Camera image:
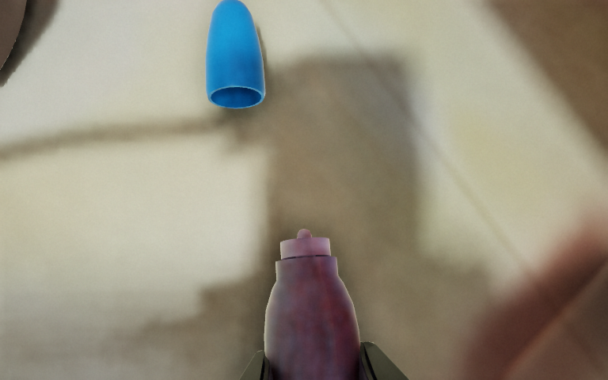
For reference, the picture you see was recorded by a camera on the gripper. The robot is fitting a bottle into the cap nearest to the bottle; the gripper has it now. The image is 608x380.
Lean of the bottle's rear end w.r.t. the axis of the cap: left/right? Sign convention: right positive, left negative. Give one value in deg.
-1
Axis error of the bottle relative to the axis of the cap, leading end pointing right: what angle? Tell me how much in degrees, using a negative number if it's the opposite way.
1
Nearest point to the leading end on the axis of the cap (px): x=243, y=234
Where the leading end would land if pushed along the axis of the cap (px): x=292, y=91
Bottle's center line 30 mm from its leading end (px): x=312, y=352
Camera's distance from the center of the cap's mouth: 11.1 cm
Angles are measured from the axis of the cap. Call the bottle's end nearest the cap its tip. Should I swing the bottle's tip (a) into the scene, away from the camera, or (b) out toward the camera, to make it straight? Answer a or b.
b
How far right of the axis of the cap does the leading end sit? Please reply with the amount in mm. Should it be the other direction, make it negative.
16
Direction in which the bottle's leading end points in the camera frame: [-0.07, -0.96, 0.26]
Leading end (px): x=303, y=228
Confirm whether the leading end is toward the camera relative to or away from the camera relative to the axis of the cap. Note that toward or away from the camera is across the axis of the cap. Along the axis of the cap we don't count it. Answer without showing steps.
Toward
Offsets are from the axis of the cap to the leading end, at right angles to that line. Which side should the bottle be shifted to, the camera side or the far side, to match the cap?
The far side, 3 mm.
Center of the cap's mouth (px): x=236, y=97
